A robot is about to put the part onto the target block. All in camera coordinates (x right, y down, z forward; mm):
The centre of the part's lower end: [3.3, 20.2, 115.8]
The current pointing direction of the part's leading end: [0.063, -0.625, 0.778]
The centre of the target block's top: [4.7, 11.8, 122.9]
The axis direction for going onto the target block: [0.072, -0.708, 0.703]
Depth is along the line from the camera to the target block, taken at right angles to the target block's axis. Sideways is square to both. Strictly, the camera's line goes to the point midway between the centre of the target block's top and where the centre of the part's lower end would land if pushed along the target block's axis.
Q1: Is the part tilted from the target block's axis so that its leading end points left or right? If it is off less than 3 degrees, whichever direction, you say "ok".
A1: ok
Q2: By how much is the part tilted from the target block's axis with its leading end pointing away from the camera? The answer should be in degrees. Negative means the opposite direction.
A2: 6
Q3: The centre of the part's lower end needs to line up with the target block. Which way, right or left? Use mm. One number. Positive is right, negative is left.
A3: 0.6
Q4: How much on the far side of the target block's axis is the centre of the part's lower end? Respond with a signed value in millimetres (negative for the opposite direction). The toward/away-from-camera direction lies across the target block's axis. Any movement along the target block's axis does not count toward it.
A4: 0.9
